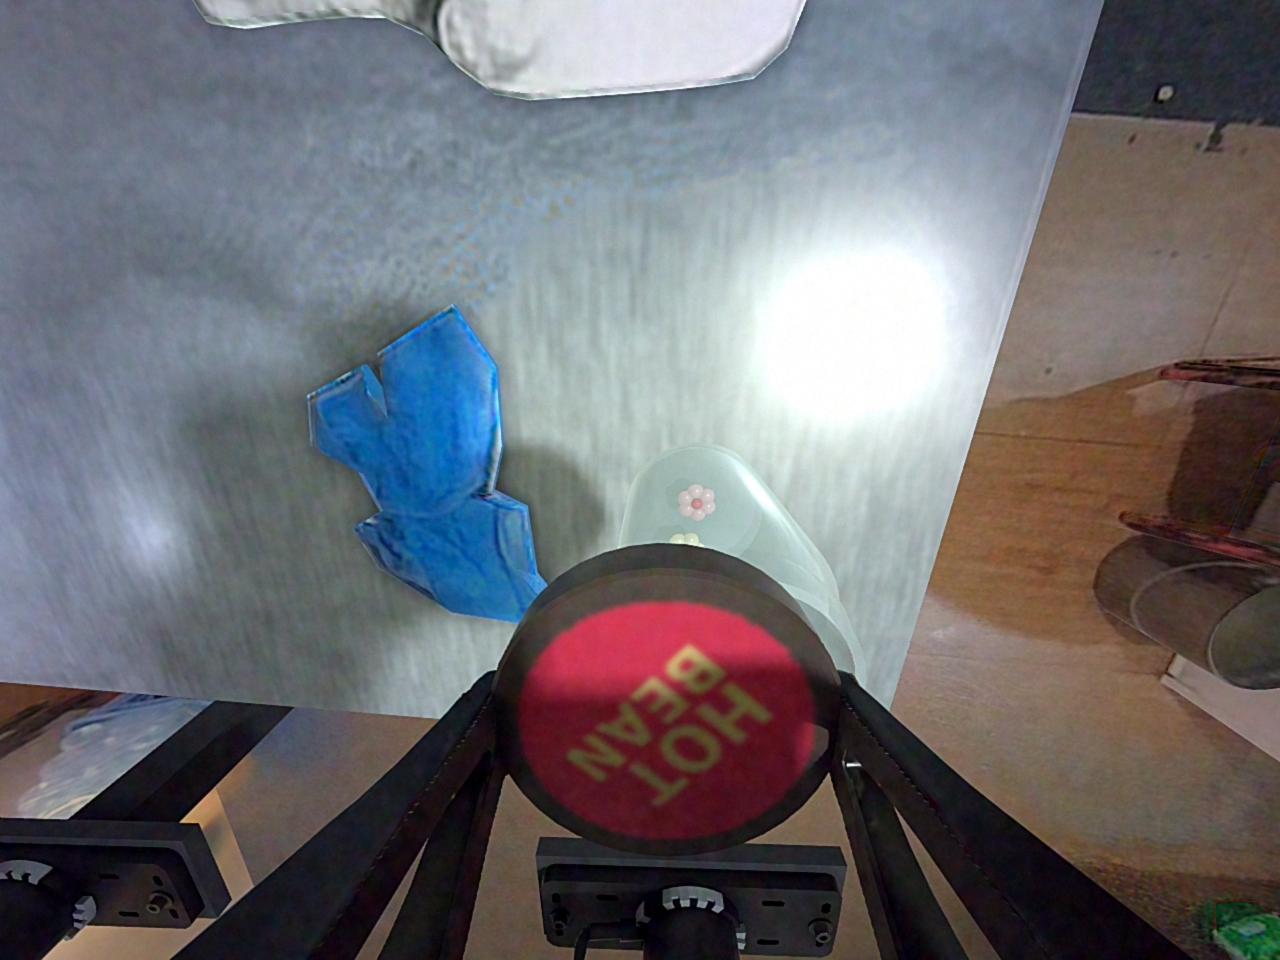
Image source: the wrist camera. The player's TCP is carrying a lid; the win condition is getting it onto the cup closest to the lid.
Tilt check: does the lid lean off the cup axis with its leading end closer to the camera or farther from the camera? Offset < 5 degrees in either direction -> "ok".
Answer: ok
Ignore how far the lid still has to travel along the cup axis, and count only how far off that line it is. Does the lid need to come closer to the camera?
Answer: No.
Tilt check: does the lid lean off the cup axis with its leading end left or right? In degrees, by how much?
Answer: Left, 1 degree
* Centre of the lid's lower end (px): [663, 688]
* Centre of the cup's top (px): [738, 688]
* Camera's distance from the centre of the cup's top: 11.8 cm
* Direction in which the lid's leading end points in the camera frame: [0.03, -0.28, 0.96]
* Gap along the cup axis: 0.6 cm
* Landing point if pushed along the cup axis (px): [663, 669]
